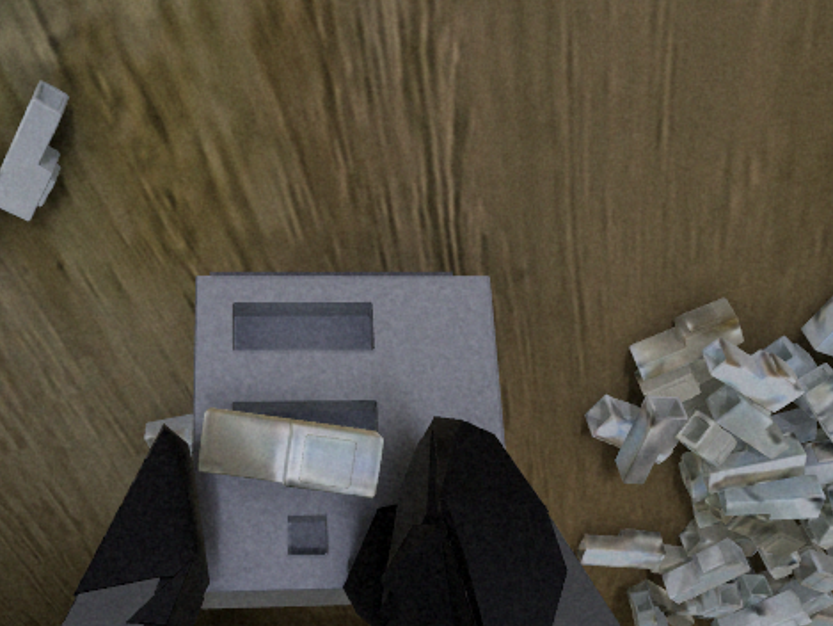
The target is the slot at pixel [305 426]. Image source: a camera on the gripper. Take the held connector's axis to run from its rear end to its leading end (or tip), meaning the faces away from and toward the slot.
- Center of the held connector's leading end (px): (289, 448)
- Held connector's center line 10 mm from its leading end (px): (290, 456)
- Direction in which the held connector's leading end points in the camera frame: [-0.08, -0.10, 0.99]
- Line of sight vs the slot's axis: 18 degrees
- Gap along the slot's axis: 25.3 mm
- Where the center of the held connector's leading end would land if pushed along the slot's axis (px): (288, 488)
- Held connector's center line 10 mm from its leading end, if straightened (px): (289, 428)
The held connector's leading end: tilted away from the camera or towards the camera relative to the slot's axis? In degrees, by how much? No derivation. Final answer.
Away, 23 degrees
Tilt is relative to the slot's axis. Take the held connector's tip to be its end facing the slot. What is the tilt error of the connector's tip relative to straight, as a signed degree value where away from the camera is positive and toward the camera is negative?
+23°
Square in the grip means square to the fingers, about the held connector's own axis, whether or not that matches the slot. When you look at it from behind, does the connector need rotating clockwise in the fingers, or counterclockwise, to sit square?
counterclockwise
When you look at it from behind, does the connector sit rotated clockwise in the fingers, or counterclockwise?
clockwise
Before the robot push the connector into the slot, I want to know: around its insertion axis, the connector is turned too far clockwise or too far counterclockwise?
Too far clockwise
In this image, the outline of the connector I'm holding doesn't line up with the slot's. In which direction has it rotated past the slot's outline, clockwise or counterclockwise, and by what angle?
Clockwise, 9°.
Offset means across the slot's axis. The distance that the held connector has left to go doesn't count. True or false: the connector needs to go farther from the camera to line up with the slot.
True
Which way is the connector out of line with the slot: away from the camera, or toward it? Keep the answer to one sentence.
It is out of line toward the camera.
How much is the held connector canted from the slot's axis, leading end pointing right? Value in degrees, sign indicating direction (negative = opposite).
-2
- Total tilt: 23 degrees
